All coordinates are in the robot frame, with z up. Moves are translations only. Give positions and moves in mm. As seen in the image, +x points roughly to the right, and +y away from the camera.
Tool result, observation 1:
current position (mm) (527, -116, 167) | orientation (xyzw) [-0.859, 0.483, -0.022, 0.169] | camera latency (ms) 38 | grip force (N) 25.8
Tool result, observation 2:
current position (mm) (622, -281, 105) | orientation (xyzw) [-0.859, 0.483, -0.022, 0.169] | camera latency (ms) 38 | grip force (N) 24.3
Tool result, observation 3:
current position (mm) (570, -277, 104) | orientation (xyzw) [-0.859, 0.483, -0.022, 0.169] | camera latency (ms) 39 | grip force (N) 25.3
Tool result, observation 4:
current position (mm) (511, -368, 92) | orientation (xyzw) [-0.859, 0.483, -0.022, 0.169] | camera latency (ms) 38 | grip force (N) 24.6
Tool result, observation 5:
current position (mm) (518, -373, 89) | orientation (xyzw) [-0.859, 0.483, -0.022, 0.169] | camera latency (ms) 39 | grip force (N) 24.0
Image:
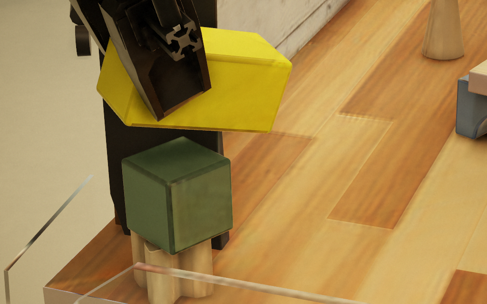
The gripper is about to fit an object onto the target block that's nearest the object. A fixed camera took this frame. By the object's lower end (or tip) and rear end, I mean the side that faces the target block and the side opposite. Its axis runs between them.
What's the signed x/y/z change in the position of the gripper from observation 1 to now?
(-9, -257, -78)
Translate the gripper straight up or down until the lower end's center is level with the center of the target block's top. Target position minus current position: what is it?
(0, 0, -17)
